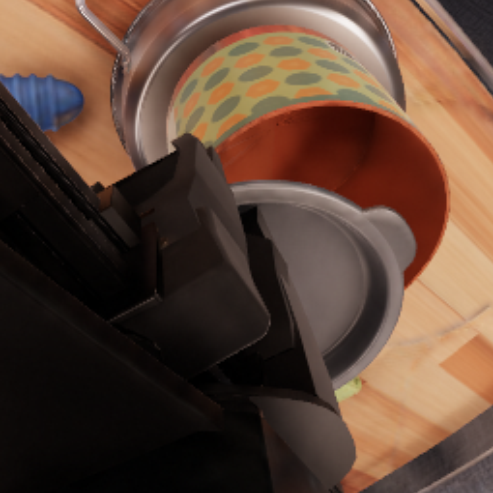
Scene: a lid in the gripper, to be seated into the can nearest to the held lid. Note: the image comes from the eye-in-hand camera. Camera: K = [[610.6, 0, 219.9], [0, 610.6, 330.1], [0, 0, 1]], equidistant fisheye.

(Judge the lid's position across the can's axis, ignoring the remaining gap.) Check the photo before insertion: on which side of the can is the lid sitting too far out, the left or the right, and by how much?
The left, 18.7 mm
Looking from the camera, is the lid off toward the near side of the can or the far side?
Far side
